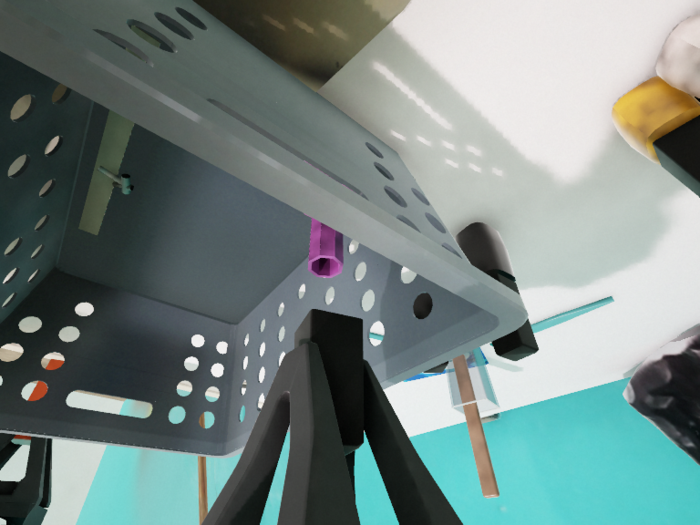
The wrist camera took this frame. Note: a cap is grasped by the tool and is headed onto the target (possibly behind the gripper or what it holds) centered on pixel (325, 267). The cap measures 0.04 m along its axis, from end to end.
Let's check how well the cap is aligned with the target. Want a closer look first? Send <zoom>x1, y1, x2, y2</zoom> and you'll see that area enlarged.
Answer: <zoom>200, 220, 410, 430</zoom>
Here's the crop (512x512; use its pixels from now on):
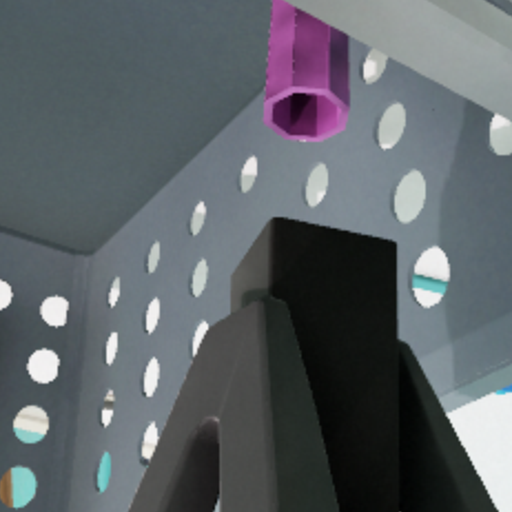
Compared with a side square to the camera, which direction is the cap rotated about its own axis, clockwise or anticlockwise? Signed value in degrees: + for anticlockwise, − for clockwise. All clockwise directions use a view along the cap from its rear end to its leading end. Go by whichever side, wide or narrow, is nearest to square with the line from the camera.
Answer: -21.8
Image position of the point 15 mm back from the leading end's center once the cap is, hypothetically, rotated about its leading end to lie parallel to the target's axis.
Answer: [309, 359]
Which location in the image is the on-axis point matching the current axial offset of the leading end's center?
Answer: [300, 261]
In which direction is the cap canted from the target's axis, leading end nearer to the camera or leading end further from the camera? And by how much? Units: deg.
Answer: nearer, 0.1 degrees
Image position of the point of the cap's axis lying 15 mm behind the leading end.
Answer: [311, 359]
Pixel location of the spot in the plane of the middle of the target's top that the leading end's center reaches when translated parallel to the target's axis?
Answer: [315, 115]
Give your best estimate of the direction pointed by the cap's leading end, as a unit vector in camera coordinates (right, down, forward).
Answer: [-0.04, -0.76, 0.64]
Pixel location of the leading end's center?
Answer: [312, 261]
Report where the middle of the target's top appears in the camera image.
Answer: [305, 115]
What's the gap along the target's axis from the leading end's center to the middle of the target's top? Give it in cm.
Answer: 2.79 cm
